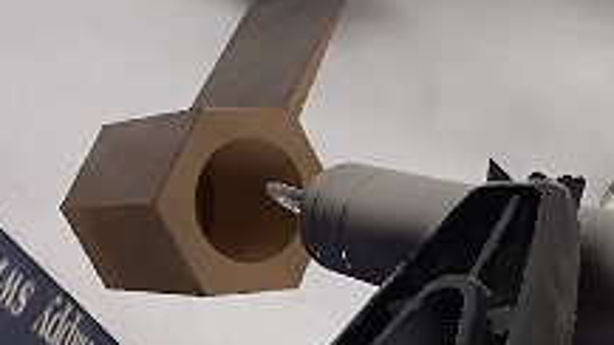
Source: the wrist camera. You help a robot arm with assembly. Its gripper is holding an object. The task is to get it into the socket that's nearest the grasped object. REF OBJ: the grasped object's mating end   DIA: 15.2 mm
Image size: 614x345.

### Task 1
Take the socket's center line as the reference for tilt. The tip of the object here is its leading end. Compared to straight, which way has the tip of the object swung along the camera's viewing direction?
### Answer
Away from the camera
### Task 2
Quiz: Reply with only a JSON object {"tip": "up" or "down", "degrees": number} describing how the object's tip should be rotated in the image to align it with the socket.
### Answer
{"tip": "down", "degrees": 8}
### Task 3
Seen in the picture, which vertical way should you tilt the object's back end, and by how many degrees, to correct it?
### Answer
Up, 8°
